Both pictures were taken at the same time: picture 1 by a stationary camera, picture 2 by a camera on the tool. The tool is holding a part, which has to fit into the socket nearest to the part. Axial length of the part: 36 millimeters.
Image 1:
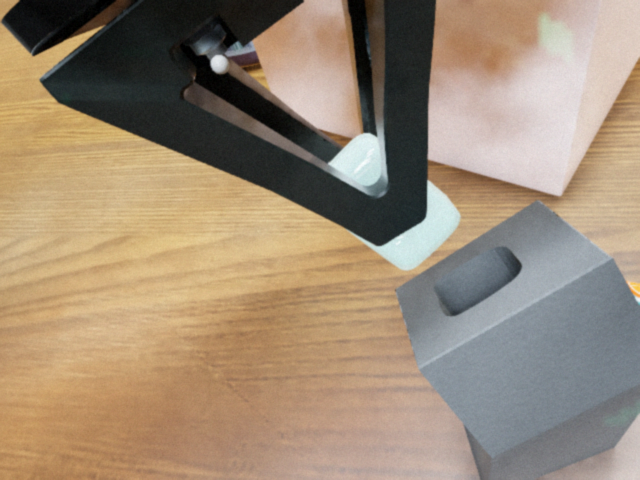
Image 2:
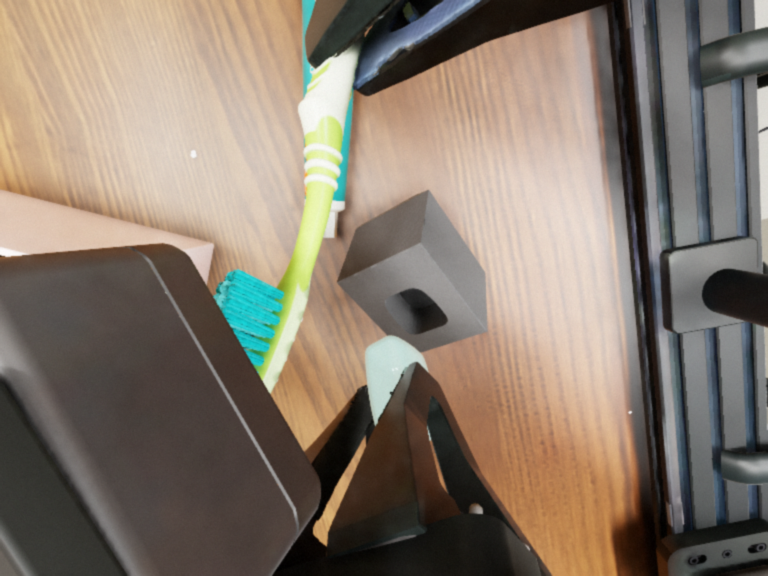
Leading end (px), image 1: [430, 237]
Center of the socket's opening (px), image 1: [475, 279]
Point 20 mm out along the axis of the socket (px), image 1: [436, 223]
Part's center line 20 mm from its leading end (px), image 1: [382, 198]
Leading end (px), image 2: [392, 349]
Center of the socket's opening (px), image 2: [415, 312]
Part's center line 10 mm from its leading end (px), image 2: [396, 371]
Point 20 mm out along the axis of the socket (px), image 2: [409, 351]
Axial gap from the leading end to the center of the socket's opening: 12.0 mm
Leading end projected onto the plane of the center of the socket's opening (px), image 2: [396, 327]
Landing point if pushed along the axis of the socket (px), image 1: [451, 267]

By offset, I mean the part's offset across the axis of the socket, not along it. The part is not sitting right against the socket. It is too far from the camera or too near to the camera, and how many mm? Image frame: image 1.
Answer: Too far from the camera, by 11.8 mm.

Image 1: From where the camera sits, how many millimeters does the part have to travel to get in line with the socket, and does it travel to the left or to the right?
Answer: 3.5 mm, to the right

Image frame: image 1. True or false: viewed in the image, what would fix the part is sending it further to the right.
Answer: True

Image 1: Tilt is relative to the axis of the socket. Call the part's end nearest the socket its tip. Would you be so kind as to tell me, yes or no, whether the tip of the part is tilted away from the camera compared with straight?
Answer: Yes

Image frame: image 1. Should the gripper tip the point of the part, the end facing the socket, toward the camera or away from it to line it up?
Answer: Toward the camera
